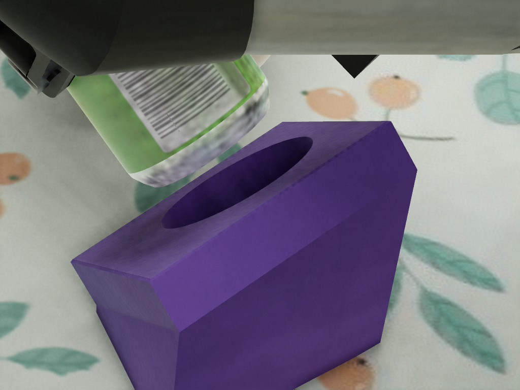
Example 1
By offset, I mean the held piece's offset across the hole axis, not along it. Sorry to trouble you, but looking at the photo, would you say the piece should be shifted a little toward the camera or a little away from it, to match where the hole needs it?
toward

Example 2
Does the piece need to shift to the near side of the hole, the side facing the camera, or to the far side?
near

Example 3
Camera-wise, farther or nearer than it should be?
Farther

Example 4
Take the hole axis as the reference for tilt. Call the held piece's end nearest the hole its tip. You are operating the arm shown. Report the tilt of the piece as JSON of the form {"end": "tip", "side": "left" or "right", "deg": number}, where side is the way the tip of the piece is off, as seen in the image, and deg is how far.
{"end": "tip", "side": "right", "deg": 5.3}

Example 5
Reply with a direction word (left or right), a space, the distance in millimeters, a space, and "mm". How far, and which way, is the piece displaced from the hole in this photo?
left 1.3 mm
